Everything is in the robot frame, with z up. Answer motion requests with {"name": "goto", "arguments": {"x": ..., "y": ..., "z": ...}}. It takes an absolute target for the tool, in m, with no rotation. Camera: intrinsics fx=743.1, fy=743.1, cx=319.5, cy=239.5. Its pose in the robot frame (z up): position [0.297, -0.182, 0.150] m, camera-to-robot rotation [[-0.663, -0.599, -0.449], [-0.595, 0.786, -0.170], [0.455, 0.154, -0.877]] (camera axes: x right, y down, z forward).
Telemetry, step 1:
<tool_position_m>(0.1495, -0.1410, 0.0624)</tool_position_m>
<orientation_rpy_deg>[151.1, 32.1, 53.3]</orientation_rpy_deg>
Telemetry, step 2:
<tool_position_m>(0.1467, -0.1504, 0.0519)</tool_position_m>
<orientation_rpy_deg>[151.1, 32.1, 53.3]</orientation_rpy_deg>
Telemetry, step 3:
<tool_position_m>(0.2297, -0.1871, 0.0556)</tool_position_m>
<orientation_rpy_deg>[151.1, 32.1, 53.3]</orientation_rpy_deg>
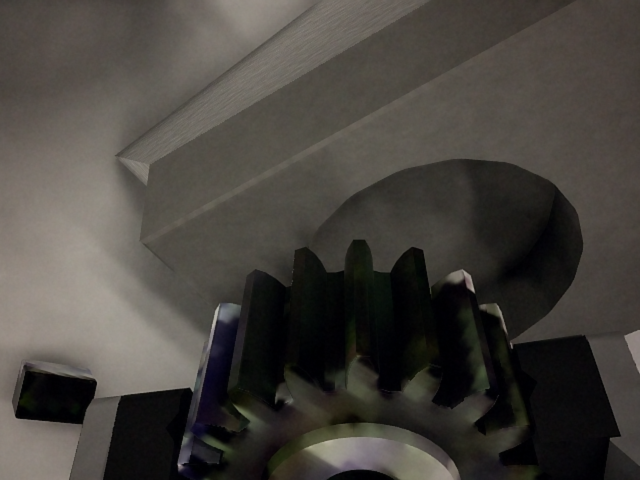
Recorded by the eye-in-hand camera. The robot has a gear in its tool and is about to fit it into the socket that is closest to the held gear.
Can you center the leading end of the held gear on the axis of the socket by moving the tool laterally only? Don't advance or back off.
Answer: {"name": "goto", "arguments": {"x": 0.2182, "y": -0.1991, "z": 0.0628}}
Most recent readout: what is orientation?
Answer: [151.1, 32.1, 53.3]
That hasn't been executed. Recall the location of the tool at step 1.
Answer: (0.1495, -0.1410, 0.0624)
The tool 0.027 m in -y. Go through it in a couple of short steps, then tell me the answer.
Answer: Now at (0.2297, -0.1871, 0.0556)
Move by (0.0000, -0.0270, 0.0000)
x: 0.2297 + 0.0000 = 0.2297
y: -0.1871 - 0.0270 = -0.2141
z: 0.0556 + 0.0000 = 0.0556
So: {"name": "goto", "arguments": {"x": 0.2297, "y": -0.2141, "z": 0.0556}}
